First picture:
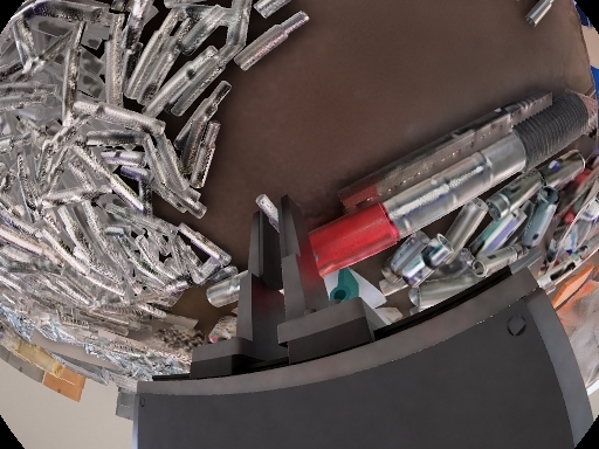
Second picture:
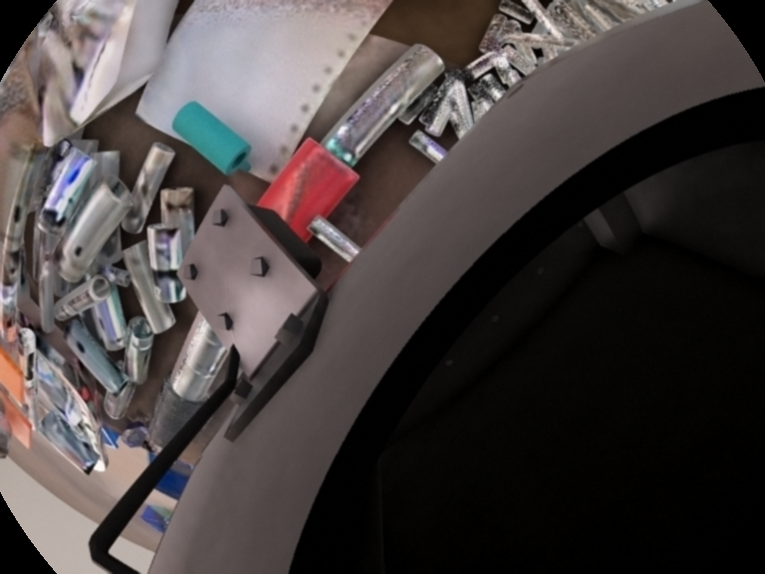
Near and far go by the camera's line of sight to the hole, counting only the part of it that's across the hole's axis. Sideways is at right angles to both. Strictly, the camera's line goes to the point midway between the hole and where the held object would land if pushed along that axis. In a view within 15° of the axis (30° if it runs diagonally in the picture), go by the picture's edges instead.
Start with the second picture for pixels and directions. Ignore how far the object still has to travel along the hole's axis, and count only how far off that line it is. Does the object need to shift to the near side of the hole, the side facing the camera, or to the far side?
near

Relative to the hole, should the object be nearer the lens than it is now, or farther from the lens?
Nearer

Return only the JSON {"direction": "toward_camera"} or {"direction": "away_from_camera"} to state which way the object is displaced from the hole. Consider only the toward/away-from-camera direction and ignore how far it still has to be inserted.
{"direction": "away_from_camera"}
